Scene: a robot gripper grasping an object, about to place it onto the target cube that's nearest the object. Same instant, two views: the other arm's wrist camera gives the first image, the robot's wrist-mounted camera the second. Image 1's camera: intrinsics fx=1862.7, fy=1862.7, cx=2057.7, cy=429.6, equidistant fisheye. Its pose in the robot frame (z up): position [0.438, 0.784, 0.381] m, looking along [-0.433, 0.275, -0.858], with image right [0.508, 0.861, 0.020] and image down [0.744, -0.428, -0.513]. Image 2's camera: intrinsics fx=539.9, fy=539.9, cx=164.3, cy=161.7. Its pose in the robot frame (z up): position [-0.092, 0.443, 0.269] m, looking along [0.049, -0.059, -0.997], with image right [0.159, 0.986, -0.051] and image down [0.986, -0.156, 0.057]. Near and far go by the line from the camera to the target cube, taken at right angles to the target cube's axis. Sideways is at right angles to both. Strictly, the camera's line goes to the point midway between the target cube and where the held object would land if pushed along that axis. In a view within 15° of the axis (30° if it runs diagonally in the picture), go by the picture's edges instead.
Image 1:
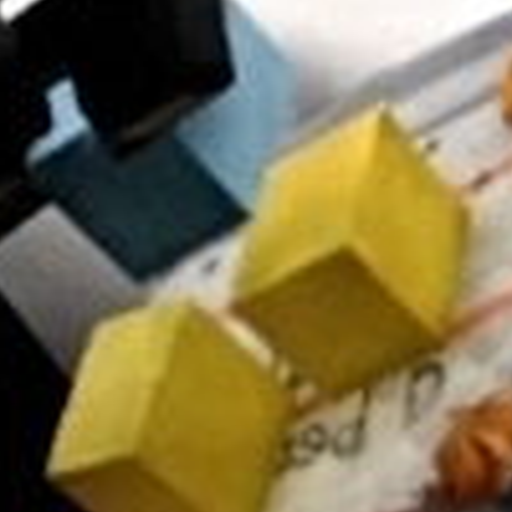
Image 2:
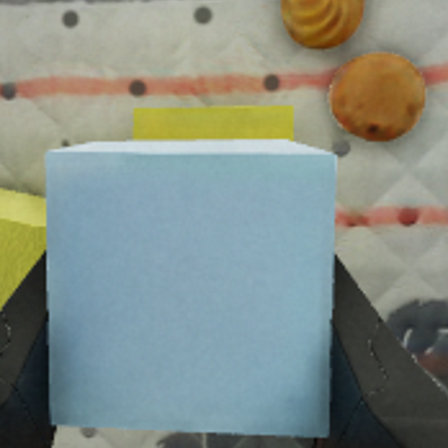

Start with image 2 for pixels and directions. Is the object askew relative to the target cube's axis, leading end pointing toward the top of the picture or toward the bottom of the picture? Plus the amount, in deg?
1° up

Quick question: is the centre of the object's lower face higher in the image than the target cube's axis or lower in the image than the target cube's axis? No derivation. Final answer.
Lower
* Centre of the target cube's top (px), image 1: x=302, y=204
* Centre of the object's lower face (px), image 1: x=216, y=177
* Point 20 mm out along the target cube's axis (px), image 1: x=267, y=166
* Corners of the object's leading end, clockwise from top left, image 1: x=178, y=141, x=298, y=70, x=259, y=218, x=137, y=289
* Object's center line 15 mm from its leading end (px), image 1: x=188, y=149
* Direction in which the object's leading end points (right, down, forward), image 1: [-0.03, 0.49, 0.87]
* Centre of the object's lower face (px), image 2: x=190, y=235
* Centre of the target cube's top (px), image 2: x=212, y=185
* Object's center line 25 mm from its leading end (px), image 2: x=189, y=255
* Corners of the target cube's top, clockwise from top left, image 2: x=130, y=105, x=295, y=105, x=293, y=265, x=131, y=263
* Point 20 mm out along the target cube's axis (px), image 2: x=214, y=191
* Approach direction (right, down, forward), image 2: [0.05, -0.06, 1.00]
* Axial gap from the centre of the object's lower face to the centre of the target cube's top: 34 mm
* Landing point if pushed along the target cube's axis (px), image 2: x=190, y=218
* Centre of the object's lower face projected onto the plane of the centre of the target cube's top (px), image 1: x=278, y=242
